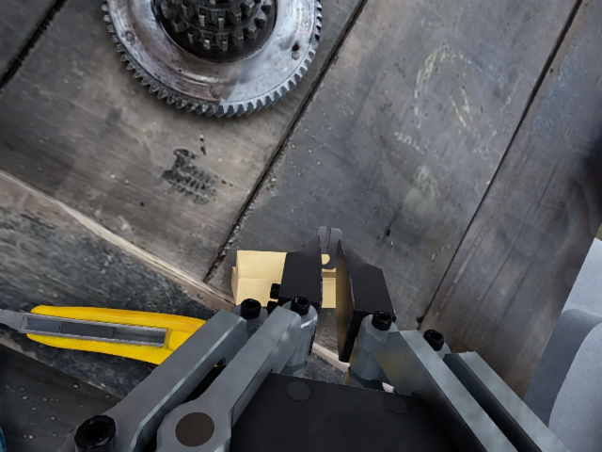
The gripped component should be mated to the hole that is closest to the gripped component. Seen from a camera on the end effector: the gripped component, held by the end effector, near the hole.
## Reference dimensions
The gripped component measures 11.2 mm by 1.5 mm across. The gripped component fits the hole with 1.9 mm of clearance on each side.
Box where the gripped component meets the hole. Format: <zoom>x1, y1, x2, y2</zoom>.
<zoom>270, 190, 370, 290</zoom>
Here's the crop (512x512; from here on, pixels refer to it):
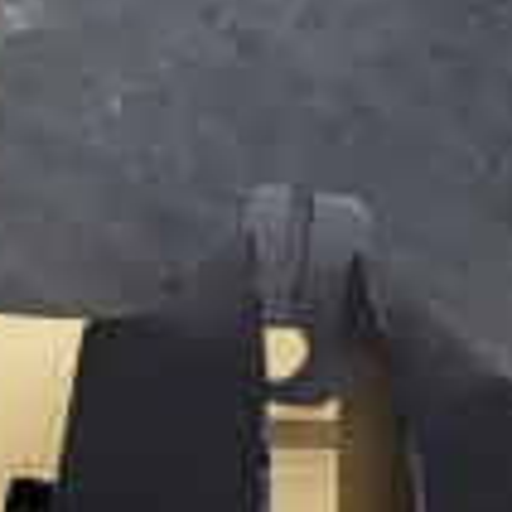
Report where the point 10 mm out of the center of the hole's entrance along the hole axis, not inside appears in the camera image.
[295, 329]
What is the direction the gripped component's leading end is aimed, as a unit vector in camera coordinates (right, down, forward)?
[-0.16, 0.95, 0.26]
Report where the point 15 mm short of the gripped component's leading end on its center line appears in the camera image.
[302, 238]
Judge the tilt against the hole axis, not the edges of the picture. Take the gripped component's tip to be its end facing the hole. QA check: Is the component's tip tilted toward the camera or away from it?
The tip is tilted 6° toward the camera.
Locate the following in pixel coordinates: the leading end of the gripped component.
[270, 400]
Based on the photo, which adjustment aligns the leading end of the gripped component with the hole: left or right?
right
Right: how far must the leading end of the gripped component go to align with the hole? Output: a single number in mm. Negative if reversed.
1
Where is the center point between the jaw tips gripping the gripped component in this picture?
[294, 261]
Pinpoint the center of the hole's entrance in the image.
[276, 432]
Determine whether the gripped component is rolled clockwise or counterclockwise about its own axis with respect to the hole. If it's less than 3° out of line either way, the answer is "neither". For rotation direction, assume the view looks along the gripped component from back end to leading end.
clockwise
